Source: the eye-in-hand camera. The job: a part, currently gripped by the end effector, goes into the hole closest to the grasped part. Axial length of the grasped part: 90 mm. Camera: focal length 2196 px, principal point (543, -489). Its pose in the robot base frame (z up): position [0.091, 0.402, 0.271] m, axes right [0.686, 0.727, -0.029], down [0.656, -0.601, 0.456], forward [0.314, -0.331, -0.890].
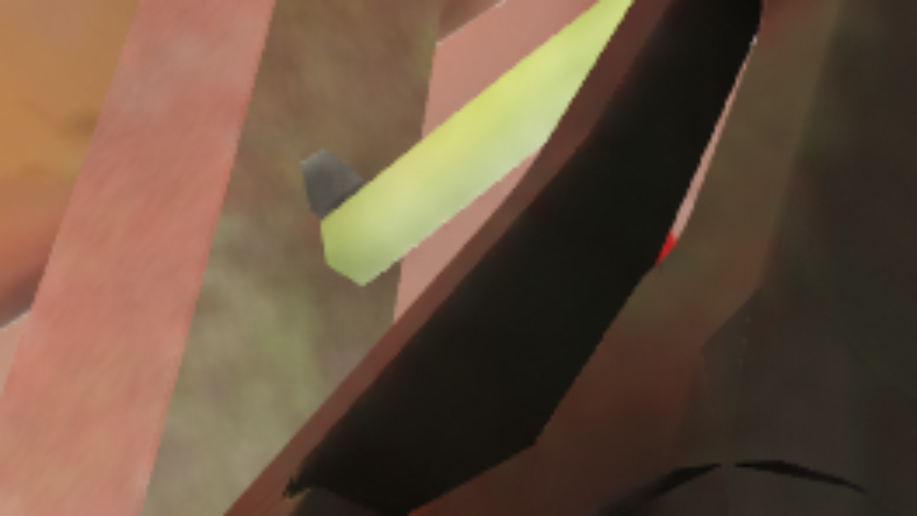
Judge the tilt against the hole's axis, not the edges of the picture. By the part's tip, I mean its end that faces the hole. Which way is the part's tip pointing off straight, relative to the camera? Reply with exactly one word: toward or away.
away

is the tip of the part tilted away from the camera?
yes

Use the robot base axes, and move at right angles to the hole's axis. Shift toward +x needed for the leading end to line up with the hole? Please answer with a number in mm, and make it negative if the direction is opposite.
+5

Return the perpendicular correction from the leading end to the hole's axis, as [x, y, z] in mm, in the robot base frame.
[4.6, 0.0, -16.3]

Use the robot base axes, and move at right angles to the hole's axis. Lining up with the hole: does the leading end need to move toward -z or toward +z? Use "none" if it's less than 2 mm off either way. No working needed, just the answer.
-z
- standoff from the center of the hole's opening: 10 mm
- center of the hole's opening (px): (338, 195)
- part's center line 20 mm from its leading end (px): (474, 155)
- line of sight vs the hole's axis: 56°
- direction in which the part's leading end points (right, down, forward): [-0.58, 0.58, 0.57]
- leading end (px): (354, 244)

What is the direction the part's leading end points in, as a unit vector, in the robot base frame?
[0.17, -0.96, -0.23]
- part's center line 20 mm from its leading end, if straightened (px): (509, 135)
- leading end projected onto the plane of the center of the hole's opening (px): (283, 294)

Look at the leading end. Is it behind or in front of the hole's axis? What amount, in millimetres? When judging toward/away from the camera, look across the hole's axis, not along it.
16 mm in front
